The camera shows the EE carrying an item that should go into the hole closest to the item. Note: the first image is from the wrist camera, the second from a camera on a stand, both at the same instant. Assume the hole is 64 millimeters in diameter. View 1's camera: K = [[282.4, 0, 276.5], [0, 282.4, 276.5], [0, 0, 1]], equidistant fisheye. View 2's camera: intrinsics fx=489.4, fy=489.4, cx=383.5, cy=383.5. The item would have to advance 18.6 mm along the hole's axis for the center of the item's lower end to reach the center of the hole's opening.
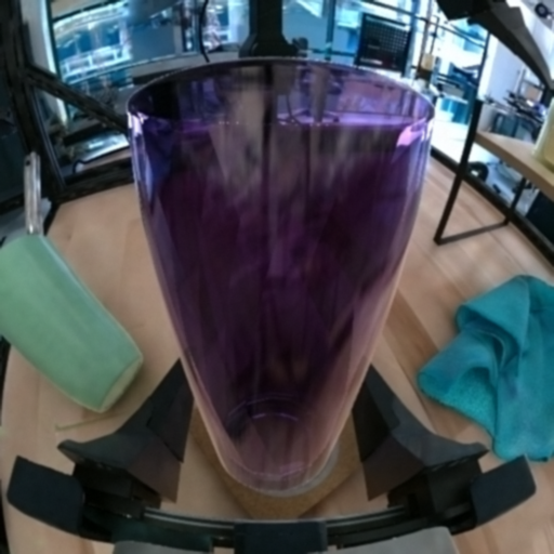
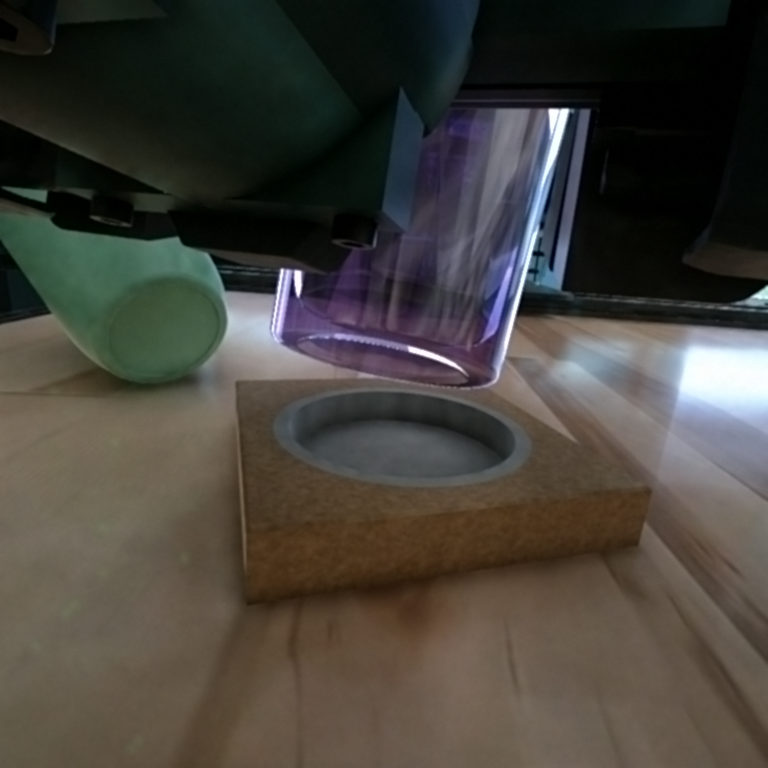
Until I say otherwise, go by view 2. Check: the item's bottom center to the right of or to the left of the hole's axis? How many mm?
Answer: Left, 6.7 mm
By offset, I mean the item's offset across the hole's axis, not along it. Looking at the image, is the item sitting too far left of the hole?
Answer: Yes
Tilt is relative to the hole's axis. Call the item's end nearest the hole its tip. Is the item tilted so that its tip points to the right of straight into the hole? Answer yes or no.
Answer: no
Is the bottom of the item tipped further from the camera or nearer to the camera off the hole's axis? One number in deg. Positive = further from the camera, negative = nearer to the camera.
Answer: -24
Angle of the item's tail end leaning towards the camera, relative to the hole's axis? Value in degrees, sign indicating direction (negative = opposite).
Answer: -24
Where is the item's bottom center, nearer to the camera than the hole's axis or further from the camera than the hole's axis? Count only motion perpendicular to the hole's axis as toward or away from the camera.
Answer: Nearer
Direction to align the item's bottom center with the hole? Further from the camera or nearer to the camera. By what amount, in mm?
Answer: Further, 2.6 mm
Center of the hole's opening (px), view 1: [282, 441]
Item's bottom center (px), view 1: [273, 444]
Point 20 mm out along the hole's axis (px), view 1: [283, 436]
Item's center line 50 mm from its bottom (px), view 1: [274, 383]
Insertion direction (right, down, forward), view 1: [-0.03, 0.66, 0.75]
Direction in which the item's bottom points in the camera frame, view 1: [-0.02, 0.92, 0.40]
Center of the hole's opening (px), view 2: [401, 425]
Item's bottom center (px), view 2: [382, 363]
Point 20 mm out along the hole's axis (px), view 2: [407, 357]
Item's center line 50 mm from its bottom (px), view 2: [418, 193]
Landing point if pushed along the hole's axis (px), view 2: [378, 426]
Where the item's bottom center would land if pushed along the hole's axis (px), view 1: [273, 448]
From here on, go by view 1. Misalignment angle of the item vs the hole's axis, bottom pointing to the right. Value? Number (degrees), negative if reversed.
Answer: 0
